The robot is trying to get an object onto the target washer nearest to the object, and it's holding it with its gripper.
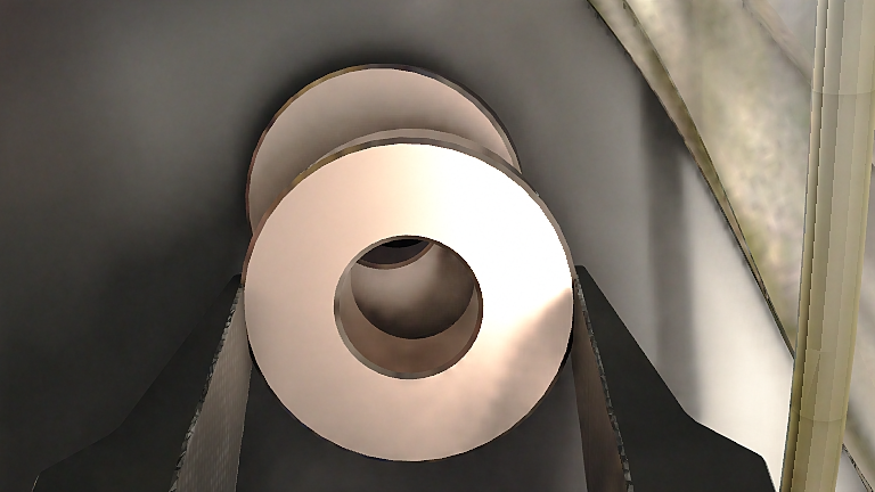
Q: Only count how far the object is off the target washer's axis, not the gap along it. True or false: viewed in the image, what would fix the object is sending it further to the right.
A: False
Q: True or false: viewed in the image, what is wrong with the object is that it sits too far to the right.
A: True
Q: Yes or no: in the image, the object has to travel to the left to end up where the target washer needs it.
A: Yes
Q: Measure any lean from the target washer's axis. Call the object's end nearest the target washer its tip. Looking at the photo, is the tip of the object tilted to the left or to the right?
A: To the left.
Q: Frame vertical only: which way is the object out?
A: Toward the bottom
